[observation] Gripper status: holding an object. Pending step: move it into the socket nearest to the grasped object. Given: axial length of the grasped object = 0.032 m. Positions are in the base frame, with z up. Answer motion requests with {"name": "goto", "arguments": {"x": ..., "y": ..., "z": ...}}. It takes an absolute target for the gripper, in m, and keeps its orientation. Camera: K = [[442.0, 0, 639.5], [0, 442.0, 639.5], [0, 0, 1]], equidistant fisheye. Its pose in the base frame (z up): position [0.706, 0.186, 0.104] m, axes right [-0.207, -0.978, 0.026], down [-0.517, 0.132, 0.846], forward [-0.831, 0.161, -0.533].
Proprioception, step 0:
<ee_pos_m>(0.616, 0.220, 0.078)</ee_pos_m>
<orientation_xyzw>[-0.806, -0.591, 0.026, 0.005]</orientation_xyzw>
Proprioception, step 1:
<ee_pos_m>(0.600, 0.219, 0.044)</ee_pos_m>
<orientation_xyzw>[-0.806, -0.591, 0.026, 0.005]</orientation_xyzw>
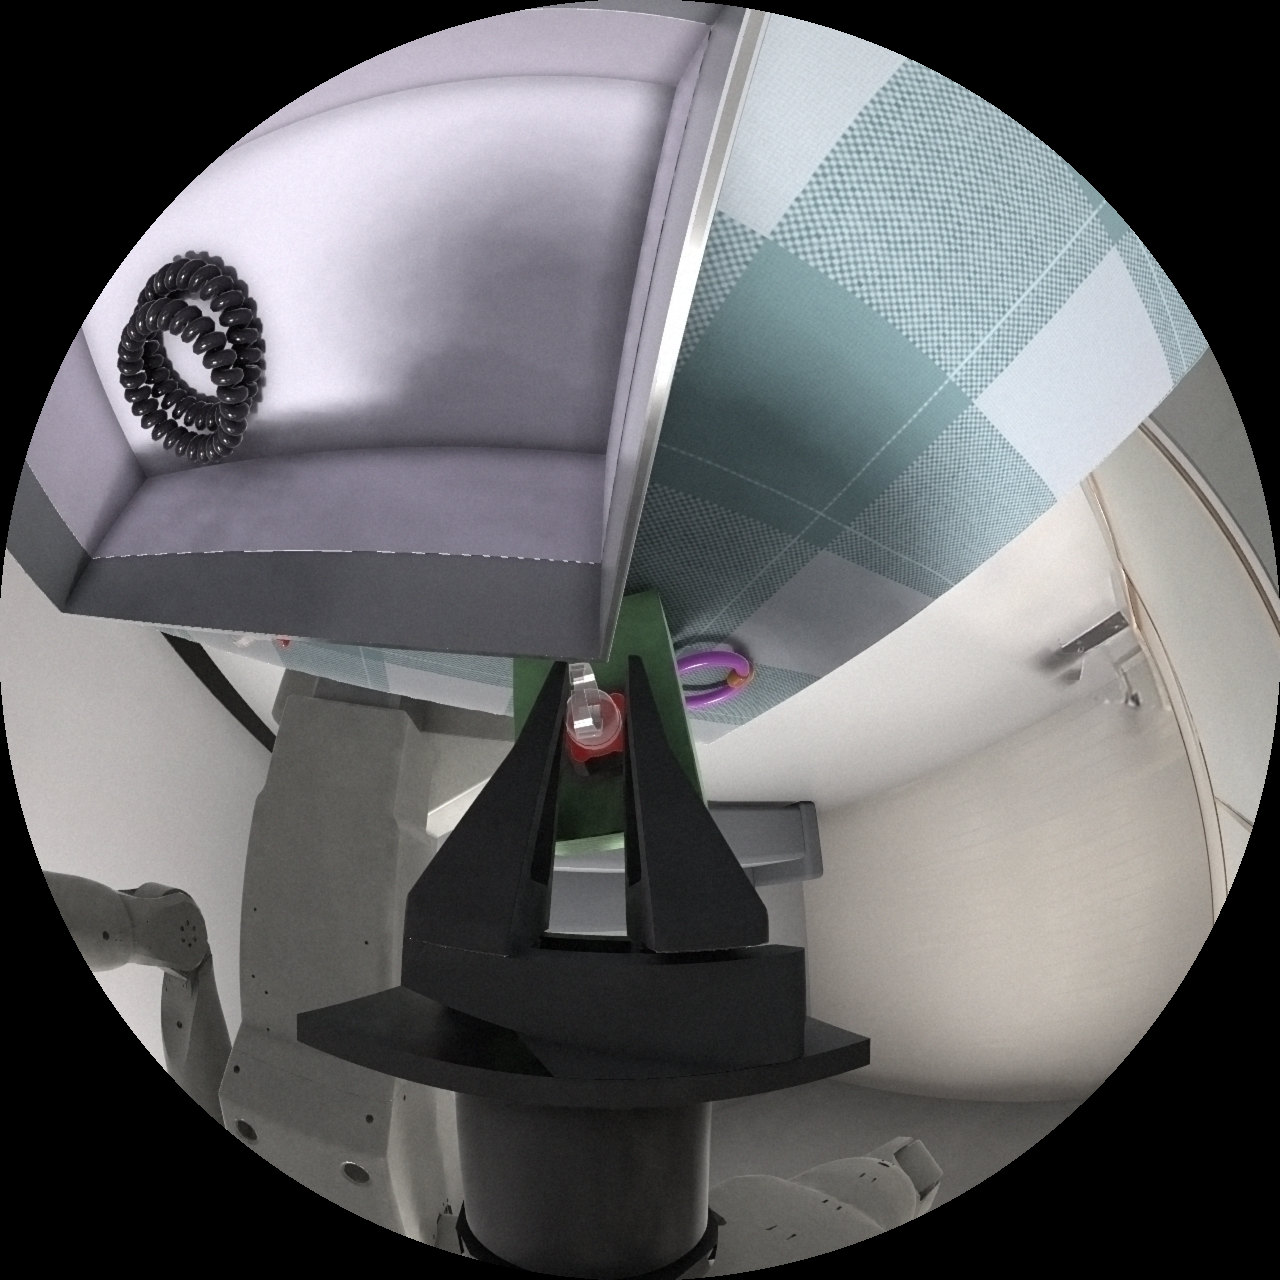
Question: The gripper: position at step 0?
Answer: (0.616, 0.220, 0.078)
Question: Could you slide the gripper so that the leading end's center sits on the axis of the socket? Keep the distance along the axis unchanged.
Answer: {"name": "goto", "arguments": {"x": 0.600, "y": 0.219, "z": 0.044}}
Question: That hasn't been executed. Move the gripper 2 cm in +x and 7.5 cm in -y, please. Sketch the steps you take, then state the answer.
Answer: Now at (0.600, 0.219, 0.044)
Move by (0.020, -0.075, 0.000)
x: 0.600 + 0.020 = 0.620
y: 0.219 - 0.075 = 0.144
z: 0.044 + 0.000 = 0.044
So: {"name": "goto", "arguments": {"x": 0.620, "y": 0.144, "z": 0.044}}
